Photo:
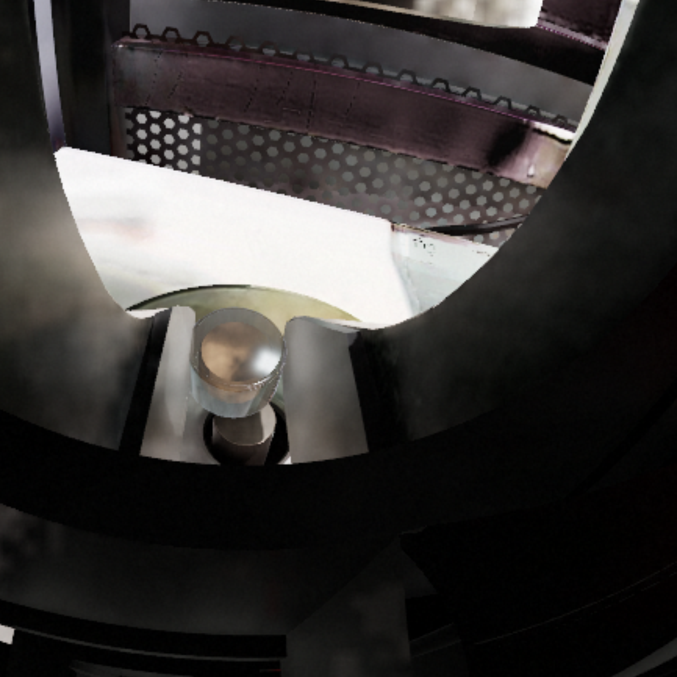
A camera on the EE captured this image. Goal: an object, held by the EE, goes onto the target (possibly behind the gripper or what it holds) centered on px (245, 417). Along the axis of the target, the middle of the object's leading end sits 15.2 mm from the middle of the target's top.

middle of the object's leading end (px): (232,377)
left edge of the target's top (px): (213,413)
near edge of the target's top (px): (241,445)
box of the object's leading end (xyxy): [187, 339, 277, 418]
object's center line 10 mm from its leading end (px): (235,359)
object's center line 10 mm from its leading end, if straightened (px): (234,356)
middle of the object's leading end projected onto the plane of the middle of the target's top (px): (229,404)
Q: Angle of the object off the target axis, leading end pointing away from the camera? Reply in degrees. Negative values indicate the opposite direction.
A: +5
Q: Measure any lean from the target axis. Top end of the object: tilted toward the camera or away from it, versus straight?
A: Toward
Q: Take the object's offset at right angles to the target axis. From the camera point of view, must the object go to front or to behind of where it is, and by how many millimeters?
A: To front, 3.7 mm
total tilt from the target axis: 5°
